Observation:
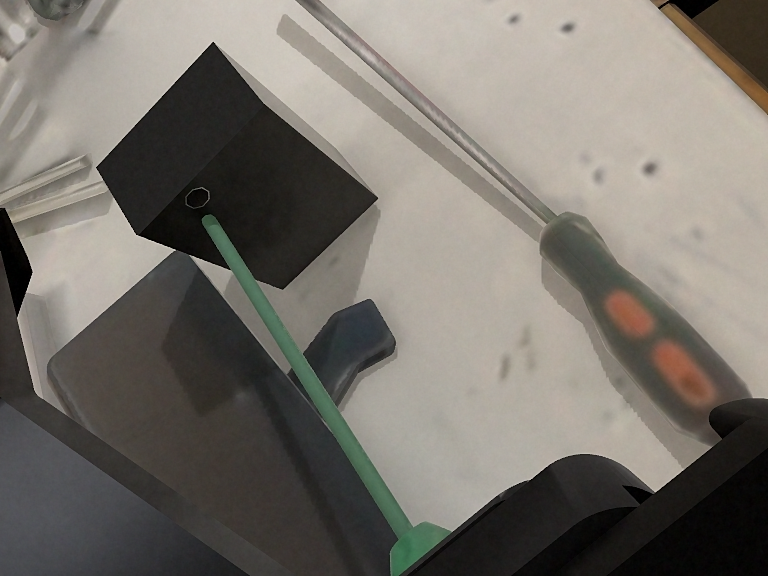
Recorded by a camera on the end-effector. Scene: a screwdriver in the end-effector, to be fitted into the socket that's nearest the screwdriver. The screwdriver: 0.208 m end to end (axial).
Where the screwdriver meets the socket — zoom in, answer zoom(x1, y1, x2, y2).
zoom(140, 160, 260, 280)
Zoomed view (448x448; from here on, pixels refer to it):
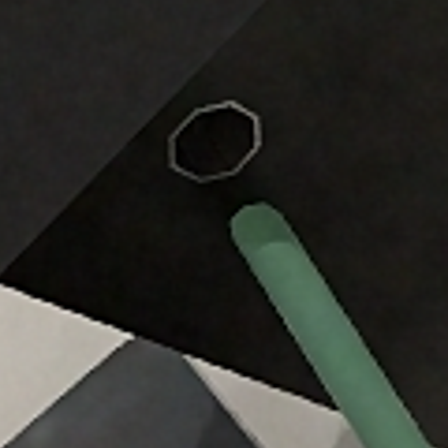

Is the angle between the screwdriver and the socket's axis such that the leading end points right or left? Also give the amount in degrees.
1° right

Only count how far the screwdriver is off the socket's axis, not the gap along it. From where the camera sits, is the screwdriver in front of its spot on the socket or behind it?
behind

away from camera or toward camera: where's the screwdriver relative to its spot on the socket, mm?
away from camera, 10 mm

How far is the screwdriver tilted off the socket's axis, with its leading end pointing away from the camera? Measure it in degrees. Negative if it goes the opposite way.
11
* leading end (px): [257, 224]
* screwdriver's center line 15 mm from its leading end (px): [320, 325]
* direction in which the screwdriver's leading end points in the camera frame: [-0.52, -0.64, 0.57]
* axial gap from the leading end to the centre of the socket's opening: 2 mm
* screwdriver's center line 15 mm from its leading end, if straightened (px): [335, 340]
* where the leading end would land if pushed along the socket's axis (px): [246, 208]
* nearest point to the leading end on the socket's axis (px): [227, 158]
